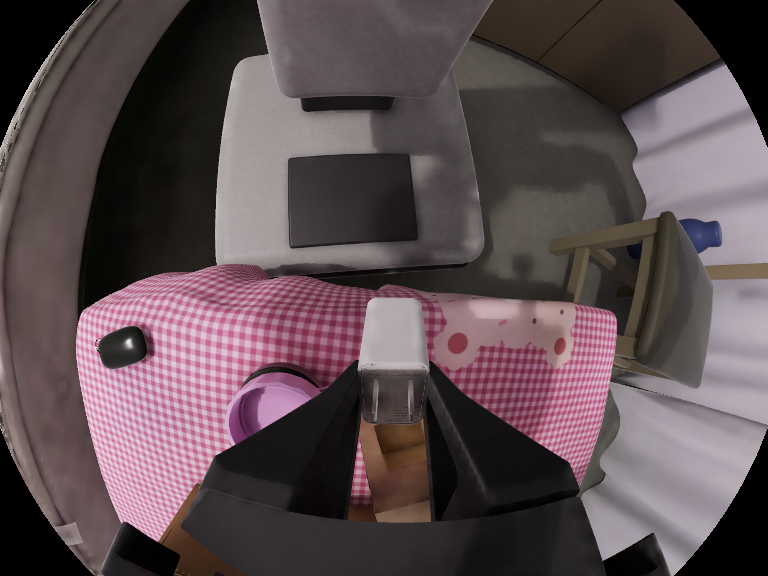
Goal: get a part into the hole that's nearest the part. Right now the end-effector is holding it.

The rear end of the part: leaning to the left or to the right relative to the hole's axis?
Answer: right

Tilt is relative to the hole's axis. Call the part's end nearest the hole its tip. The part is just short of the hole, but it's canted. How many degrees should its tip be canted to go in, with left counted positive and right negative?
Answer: -8°

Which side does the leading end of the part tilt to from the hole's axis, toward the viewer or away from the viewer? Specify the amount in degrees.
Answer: away, 29 degrees

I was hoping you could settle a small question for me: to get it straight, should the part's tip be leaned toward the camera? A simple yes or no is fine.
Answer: Yes

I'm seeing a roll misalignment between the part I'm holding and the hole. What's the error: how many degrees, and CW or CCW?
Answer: 15° CW

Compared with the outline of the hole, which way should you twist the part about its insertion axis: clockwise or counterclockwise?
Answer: Twist it counterclockwise.

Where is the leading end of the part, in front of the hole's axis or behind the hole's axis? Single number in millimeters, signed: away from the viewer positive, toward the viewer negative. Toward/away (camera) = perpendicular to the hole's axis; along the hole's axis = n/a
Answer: 0.7
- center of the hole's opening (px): [405, 438]
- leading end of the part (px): [392, 388]
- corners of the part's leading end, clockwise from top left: [372, 357], [414, 358], [418, 424], [366, 423]
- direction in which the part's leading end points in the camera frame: [0.00, 0.87, 0.50]
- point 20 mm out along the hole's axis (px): [399, 406]
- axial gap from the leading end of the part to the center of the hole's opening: 30.5 mm
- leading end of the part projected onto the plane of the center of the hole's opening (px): [402, 438]
